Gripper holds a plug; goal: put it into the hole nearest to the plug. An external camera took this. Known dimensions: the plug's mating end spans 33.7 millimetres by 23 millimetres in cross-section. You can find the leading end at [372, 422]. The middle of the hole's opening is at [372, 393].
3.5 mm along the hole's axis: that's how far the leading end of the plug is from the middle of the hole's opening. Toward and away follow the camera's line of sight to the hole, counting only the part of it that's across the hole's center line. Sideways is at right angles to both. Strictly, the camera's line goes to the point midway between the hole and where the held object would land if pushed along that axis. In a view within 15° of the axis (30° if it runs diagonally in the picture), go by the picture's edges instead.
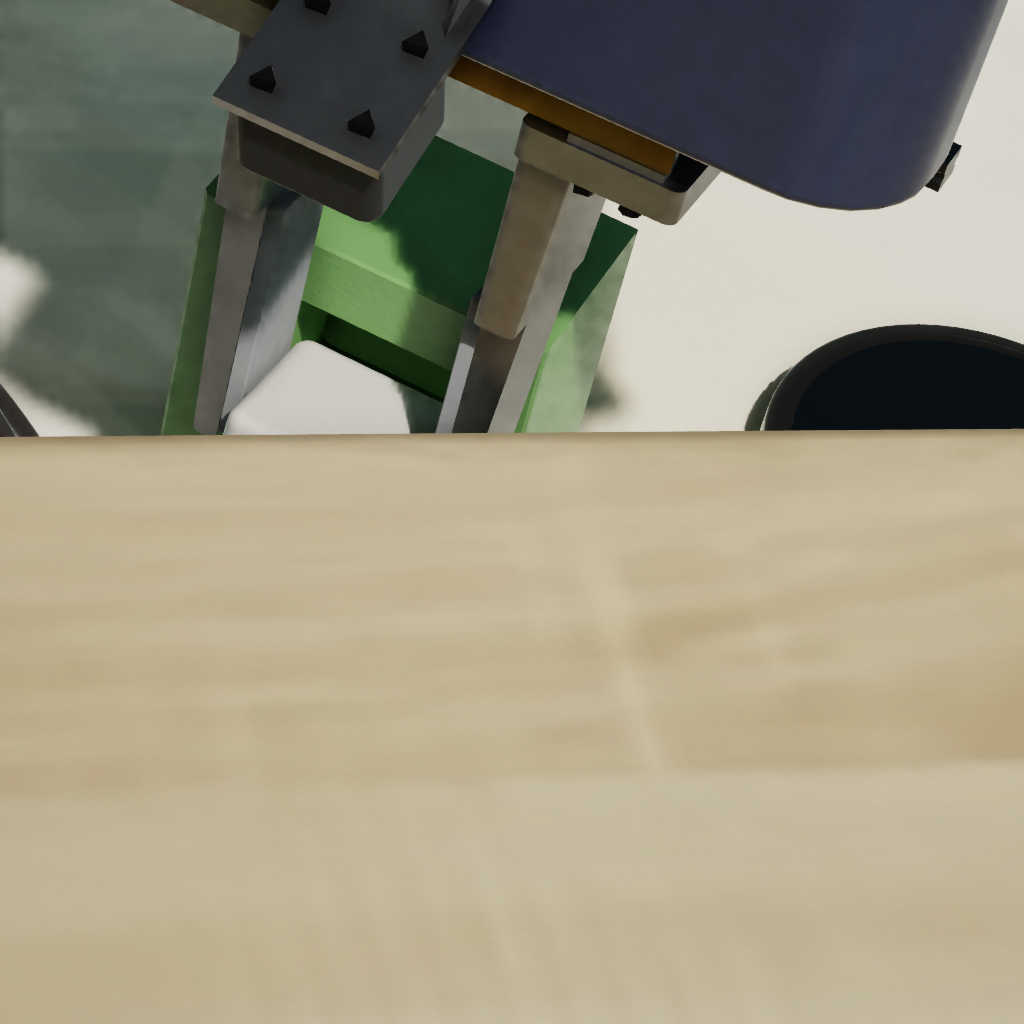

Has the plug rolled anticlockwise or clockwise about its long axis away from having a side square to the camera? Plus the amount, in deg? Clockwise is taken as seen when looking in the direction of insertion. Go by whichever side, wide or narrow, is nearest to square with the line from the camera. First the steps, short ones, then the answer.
Across its leading end, its midline runs from [290, 382] to [455, 462]
Square to the camera, that would run from [301, 362] to [443, 483]
So it's rolled about 19° anticlockwise
Answer: 19° anticlockwise
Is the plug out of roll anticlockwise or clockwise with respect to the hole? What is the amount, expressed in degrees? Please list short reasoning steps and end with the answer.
Across its leading end, its midline runs from [290, 382] to [455, 462]
Matched to the hole, that would run from [290, 383] to [455, 461]
So it's rolled about 1° clockwise
Answer: 1° clockwise
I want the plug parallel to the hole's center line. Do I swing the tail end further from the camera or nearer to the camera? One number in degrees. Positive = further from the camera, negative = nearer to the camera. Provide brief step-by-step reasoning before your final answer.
If it were straight, the plug would be seen about 46° from end-on
It's seen about 40° from end-on
Its tail end leans 46 - 40 = 6° nearer to the camera, so its leading end points further from the camera
Answer: 6
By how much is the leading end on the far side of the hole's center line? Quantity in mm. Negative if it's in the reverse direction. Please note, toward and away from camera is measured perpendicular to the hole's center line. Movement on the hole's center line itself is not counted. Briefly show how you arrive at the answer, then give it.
Leading end at [372, 422], hole at [372, 393]
Gap along the axis ≈ 3.5 mm
Pushed straight in, it lands at [381, 411]
Its miss has a component of 8.5 px further from the camera
Scale that way ≈ 4.01 px/mm
Offset = 8.5 / 4.01 = 2.1 mm
Answer: 2.1
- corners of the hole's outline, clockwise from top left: [292, 295], [479, 384], [451, 490], [269, 402]
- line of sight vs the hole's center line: 46°
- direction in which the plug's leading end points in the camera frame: [0.38, -0.51, 0.77]
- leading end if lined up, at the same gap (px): [363, 405]
